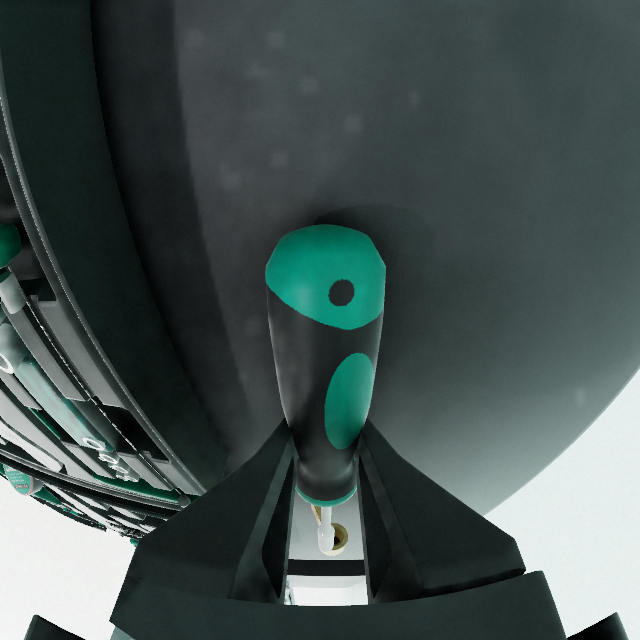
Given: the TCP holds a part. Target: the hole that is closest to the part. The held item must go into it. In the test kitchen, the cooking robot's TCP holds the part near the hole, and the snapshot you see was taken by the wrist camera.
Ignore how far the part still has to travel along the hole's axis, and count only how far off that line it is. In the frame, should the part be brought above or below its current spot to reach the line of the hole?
Above
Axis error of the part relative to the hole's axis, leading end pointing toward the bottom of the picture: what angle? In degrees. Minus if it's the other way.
7.1
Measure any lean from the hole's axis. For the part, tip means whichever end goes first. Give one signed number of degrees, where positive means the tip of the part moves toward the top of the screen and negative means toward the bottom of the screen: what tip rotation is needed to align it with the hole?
7.1
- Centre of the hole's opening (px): (333, 536)
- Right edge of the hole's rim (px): (342, 536)
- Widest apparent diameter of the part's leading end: 15 px
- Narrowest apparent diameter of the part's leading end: 13 px
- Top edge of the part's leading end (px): (325, 538)
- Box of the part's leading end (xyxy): [318, 538, 333, 551]
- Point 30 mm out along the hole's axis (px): (334, 528)
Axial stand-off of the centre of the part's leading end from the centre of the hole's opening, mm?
Unclear from nearly end-on: probably 0 to 23 mm. A look from the side would settle it.
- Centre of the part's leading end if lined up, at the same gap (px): (333, 535)
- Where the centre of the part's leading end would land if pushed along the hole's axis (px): (325, 545)
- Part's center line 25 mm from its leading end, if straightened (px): (326, 539)
